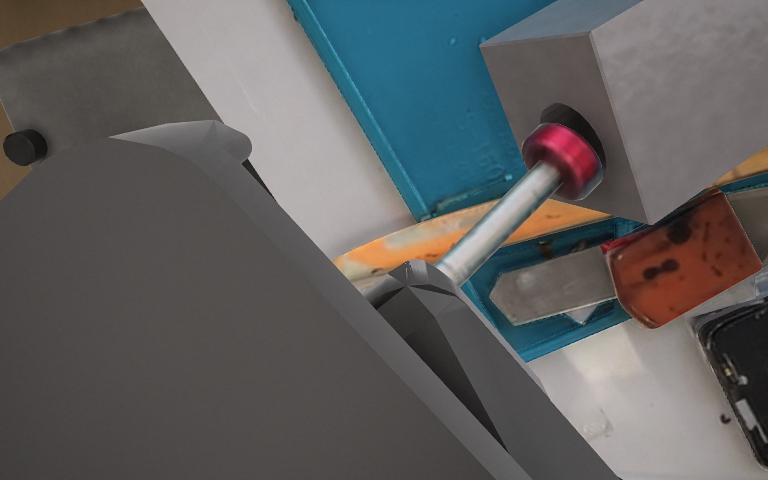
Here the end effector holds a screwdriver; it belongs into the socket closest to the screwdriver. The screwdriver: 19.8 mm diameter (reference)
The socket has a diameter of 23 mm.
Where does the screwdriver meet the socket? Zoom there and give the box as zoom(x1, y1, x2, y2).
zoom(350, 0, 710, 360)
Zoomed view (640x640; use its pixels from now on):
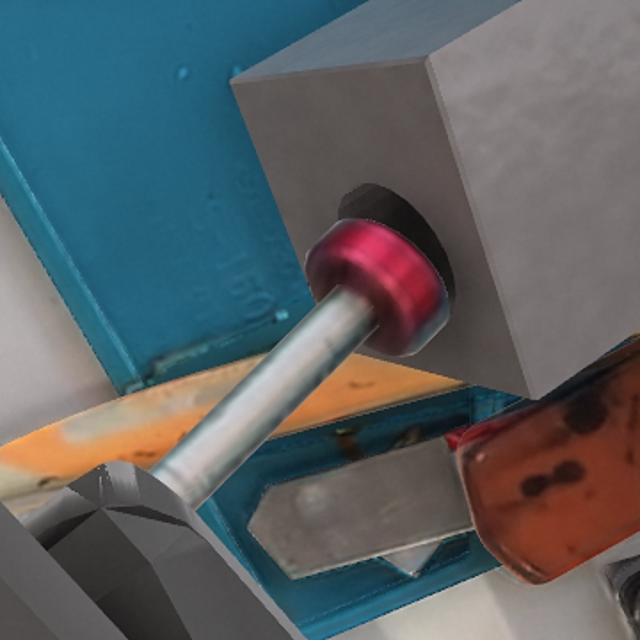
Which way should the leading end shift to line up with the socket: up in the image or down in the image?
Up
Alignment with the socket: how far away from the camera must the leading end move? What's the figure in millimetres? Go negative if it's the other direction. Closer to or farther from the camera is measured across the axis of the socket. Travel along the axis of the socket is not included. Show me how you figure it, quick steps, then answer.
Leading end at (392, 271), socket at (394, 258)
Gap along the axis ≈ 3.6 mm
Pushed straight in, it lands at (412, 258)
Its miss has a component of 15.2 px toward the camera
Scale that way ≈ 3.95 px/mm
Offset = 15.2 / 3.95 = 3.8 mm
So: +3.8
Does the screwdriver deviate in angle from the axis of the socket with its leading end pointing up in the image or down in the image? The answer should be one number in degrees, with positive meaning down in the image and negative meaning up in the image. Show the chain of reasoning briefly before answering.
Leading end at (392, 271)
30 mm back along its center line: (241, 421)
If it were straight, that would be at (214, 384)
The difference has a component of 45.8 px down in the image
At about 7.73 px/mm, that's 45.8 / 7.73 = 5.9 mm
Its rear end leans asin(5.9 / 30) = 11° that way, so its leading end points up in the image
So: -11
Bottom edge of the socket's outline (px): (439, 328)
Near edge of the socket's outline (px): (434, 231)
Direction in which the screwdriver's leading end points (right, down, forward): [0.71, -0.68, 0.19]
